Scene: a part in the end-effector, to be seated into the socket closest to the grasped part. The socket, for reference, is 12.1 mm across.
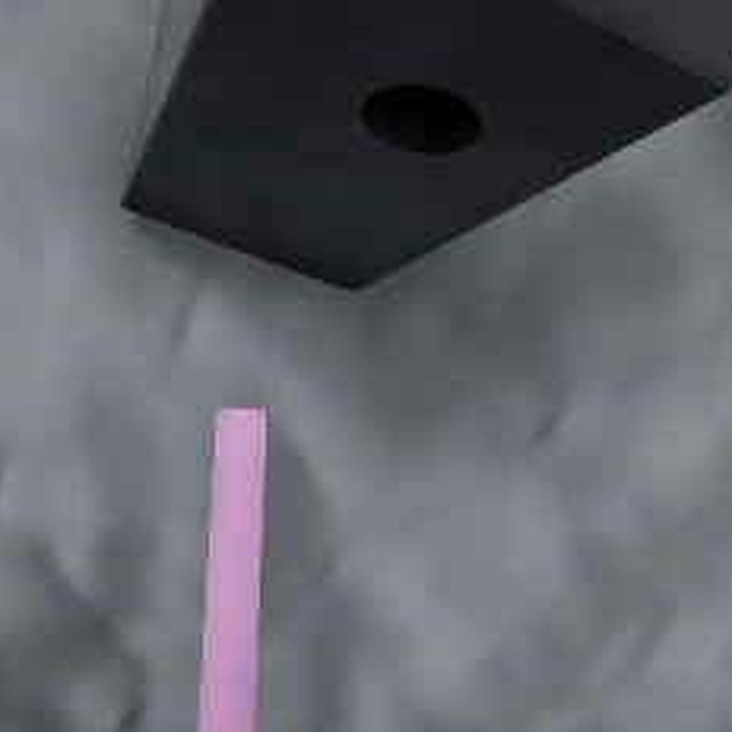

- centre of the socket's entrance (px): (421, 121)
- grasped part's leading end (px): (241, 410)
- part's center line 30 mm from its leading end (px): (228, 673)
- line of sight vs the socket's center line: 65.2°
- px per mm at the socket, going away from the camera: 5.7
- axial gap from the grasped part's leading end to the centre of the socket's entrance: 29.8 mm
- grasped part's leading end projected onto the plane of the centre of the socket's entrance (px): (328, 88)
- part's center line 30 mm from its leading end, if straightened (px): (171, 672)
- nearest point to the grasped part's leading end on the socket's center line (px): (326, 434)
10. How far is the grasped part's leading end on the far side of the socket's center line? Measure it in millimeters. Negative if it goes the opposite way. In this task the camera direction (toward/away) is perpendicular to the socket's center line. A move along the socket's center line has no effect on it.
-1.9
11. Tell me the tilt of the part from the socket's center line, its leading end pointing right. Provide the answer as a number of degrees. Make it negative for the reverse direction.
-13.1
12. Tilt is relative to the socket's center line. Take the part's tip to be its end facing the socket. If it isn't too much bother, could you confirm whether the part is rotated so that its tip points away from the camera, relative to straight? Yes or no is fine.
No
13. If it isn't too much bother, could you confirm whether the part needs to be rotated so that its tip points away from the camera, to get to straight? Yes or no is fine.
Yes
